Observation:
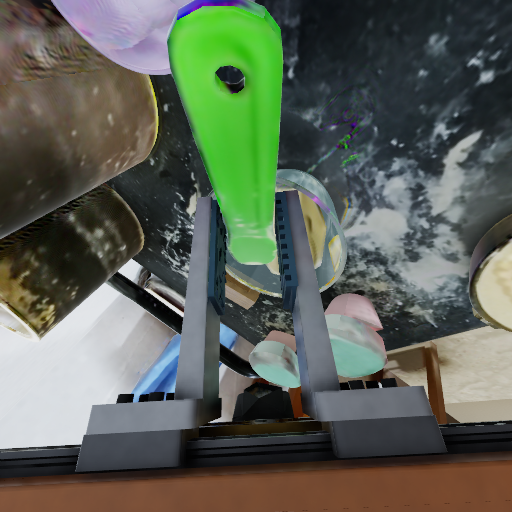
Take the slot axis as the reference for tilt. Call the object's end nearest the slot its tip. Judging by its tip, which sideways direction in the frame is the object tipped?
Right

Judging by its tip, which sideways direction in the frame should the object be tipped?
Left

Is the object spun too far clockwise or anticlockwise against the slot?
anticlockwise

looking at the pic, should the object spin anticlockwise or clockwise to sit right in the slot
clockwise

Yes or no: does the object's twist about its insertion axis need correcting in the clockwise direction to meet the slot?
Yes

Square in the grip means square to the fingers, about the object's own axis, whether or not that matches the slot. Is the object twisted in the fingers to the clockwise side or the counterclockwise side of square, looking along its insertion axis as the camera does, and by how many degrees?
the clockwise side, 3 degrees

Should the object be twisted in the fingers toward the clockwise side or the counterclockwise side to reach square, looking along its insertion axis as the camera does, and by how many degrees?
the counterclockwise side, 3 degrees

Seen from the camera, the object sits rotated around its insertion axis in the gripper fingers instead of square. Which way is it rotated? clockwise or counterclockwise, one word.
clockwise

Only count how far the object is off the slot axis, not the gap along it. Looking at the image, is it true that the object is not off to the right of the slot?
No

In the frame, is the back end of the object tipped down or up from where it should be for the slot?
down

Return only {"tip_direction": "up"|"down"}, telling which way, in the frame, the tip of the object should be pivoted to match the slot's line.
{"tip_direction": "down"}

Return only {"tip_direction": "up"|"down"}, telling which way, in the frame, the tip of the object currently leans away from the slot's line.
{"tip_direction": "up"}
